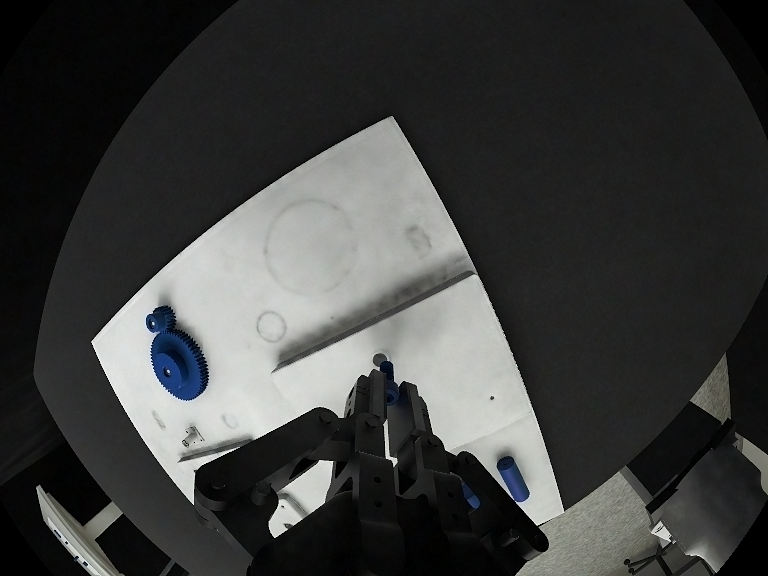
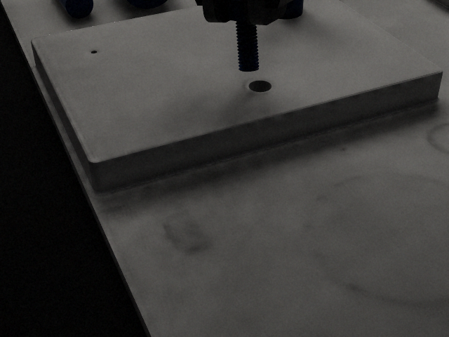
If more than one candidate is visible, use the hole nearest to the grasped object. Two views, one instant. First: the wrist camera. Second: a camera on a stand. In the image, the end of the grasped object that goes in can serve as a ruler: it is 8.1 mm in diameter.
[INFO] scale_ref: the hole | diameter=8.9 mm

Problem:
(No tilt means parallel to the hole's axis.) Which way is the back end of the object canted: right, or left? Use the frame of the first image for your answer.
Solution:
It's canted right.

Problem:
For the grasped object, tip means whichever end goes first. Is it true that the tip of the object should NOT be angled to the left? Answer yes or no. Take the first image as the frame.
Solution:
yes

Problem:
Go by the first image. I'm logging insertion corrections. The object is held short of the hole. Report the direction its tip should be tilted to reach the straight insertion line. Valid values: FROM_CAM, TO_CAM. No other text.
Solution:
FROM_CAM

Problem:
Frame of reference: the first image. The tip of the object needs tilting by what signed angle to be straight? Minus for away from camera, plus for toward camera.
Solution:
-14°

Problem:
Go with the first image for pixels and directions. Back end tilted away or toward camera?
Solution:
away

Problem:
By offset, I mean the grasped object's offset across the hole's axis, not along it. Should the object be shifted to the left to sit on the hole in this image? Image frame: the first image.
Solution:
Yes

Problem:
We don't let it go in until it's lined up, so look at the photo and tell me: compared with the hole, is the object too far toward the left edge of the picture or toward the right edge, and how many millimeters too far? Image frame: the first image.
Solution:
Toward the right edge, 4.6 mm

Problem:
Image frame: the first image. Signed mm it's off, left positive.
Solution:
-4.6 mm
